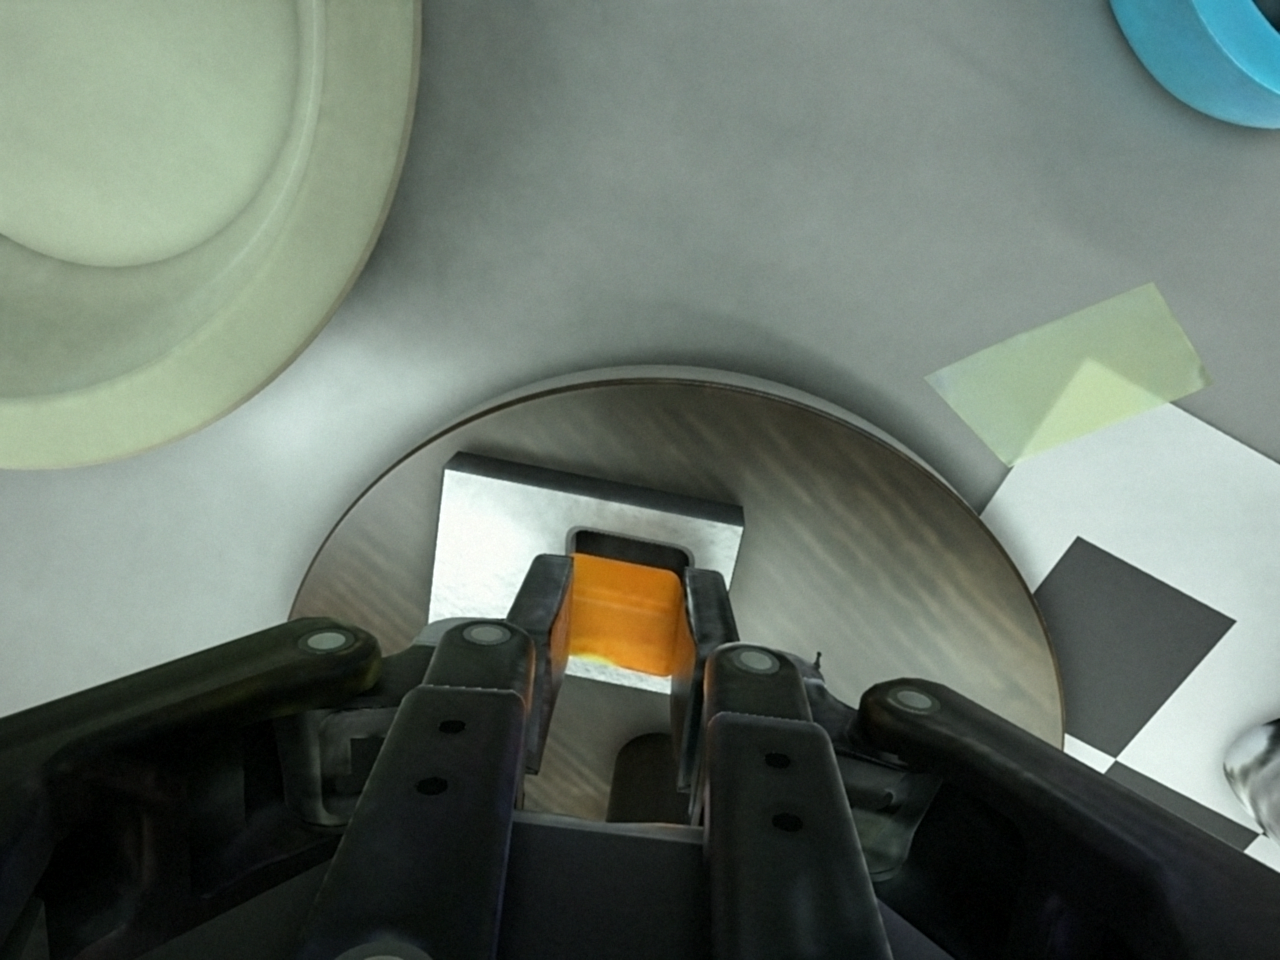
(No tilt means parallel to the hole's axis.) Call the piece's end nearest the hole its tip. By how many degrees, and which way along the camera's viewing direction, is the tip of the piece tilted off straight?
9° toward the camera
